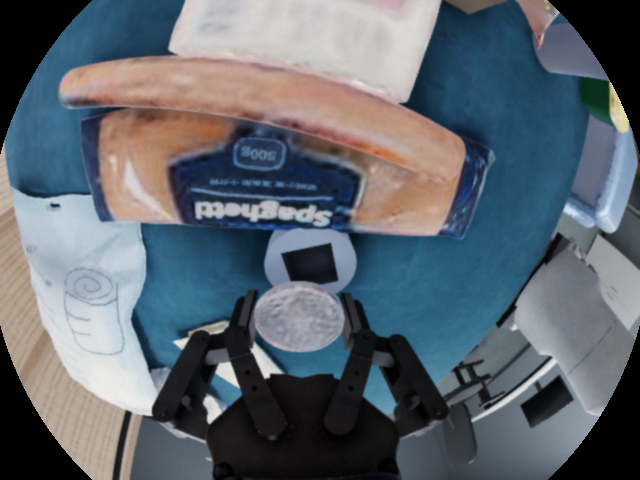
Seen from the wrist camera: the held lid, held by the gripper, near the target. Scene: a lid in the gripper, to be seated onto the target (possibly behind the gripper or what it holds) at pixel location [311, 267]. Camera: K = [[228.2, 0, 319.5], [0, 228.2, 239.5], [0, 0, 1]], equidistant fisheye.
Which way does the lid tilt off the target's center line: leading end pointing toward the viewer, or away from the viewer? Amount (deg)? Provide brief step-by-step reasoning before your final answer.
If it were straight, the lid would be seen about 50° from end-on
It's seen about 43° from end-on
Its rear end leans 50 - 43 = 7° toward the viewer, so its leading end points away from the viewer
Answer: away, 7 degrees
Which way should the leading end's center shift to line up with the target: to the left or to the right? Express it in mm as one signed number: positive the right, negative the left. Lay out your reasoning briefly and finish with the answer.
Leading end at (298, 317), target at (311, 267)
Gap along the axis ≈ 12.9 mm
Pushed straight on, it lands at (298, 304)
Its miss has a component of 14.3 px to the left
Scale that way ≈ 1.48 px/mm
Offset = 14.3 / 1.48 = 9.7 mm
Answer: +9.7
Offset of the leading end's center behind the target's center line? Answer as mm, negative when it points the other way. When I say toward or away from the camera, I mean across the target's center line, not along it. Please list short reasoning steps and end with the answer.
Leading end at (298, 317), target at (311, 267)
Gap along the axis ≈ 12.9 mm
Pushed straight on, it lands at (298, 304)
Its miss has a component of 35.3 px away from the viewer
Scale that way ≈ 1.08 px/mm
Offset = 35.3 / 1.08 = 32.7 mm
Answer: +32.7
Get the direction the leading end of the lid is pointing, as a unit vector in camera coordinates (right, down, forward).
[-0.08, -0.39, 0.92]
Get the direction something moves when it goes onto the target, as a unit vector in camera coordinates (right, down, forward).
[-0.09, -0.51, 0.85]
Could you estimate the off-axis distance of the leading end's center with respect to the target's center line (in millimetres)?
34.1 mm
